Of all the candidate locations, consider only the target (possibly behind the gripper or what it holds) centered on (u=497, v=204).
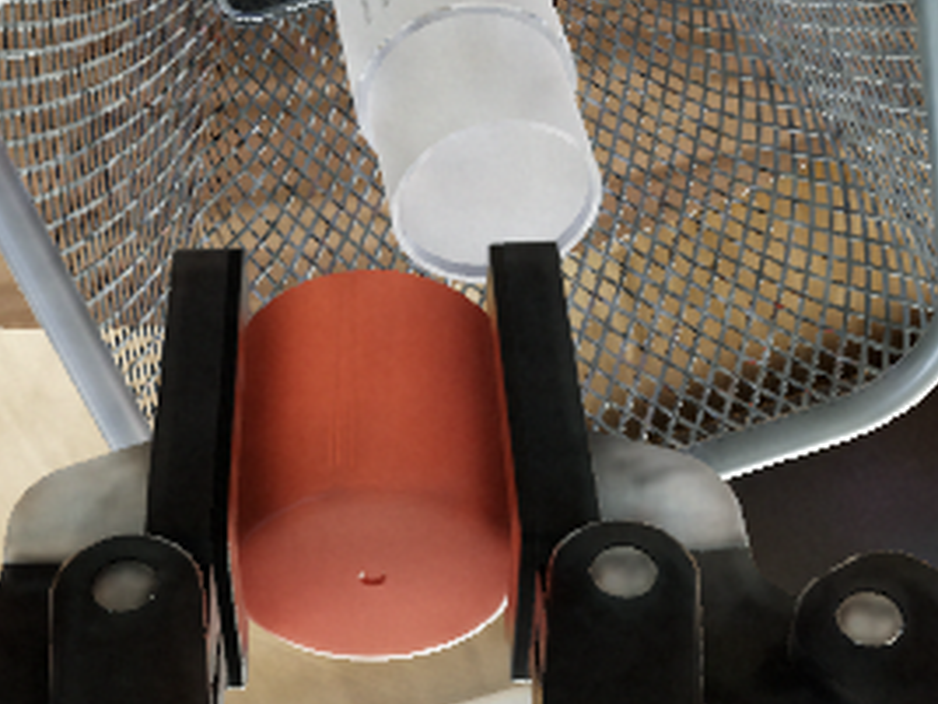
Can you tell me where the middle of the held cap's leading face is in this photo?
(370, 367)
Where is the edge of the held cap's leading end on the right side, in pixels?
(505, 348)
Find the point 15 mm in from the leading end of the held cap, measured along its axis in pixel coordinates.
(371, 485)
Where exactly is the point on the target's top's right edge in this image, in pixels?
(601, 180)
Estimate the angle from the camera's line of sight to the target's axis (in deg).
42
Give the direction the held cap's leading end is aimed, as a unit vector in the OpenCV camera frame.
[0.03, -0.62, 0.79]
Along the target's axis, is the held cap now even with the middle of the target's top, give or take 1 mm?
no
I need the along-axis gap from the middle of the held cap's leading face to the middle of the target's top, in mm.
21.7
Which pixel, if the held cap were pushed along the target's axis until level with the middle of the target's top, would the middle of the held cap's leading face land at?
(344, 221)
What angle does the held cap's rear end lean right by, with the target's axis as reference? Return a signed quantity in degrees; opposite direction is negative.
-6
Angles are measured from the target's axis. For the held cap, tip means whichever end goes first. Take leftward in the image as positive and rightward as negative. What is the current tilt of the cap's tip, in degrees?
-6°
